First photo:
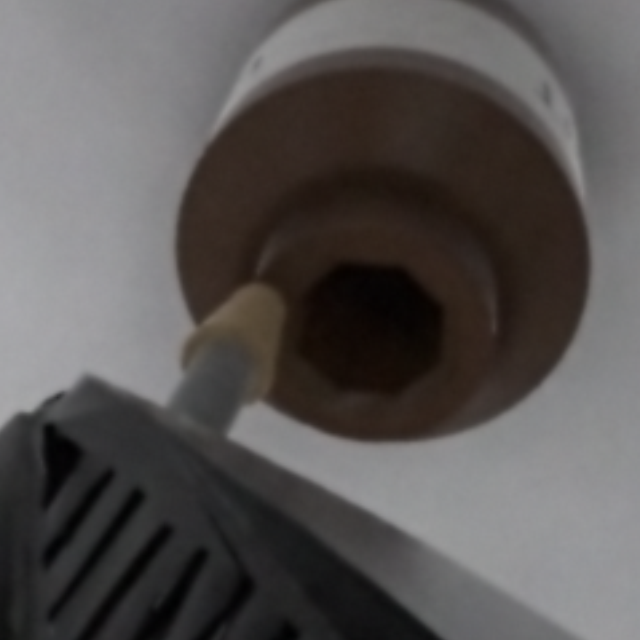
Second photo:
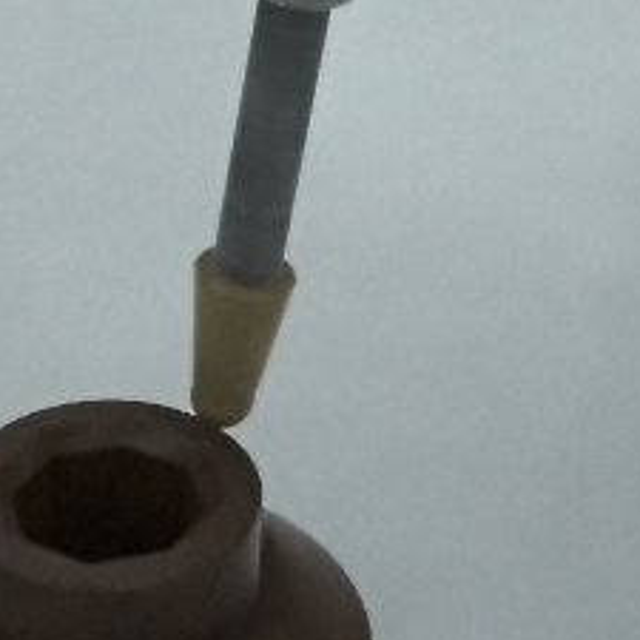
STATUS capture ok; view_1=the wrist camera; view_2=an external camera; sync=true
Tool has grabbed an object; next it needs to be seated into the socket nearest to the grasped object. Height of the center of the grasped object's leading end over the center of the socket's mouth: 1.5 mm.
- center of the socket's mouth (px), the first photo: (367, 338)
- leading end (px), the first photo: (263, 301)
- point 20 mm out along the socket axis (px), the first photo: (342, 469)
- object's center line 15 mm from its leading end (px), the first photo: (220, 376)
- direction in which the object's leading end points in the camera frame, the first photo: [0.33, -0.48, 0.81]
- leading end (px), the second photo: (218, 422)
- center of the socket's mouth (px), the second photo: (109, 486)
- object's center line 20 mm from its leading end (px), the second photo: (261, 187)
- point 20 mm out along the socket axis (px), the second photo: (115, 245)
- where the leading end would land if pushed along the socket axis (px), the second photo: (217, 438)
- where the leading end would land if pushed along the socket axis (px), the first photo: (265, 293)
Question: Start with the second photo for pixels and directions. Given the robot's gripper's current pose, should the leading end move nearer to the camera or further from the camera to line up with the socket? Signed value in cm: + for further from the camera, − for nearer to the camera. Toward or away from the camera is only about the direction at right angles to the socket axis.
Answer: -0.6
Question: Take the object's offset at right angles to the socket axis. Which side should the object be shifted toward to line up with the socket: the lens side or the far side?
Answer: the lens side
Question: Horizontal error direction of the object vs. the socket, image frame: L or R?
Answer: R
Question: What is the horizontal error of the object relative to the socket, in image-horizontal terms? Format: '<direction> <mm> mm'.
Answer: right 8 mm
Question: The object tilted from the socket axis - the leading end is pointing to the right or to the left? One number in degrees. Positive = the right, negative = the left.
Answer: -6
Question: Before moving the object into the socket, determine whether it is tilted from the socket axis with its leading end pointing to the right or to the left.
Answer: left
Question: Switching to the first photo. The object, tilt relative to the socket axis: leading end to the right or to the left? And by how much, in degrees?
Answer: right, 4°
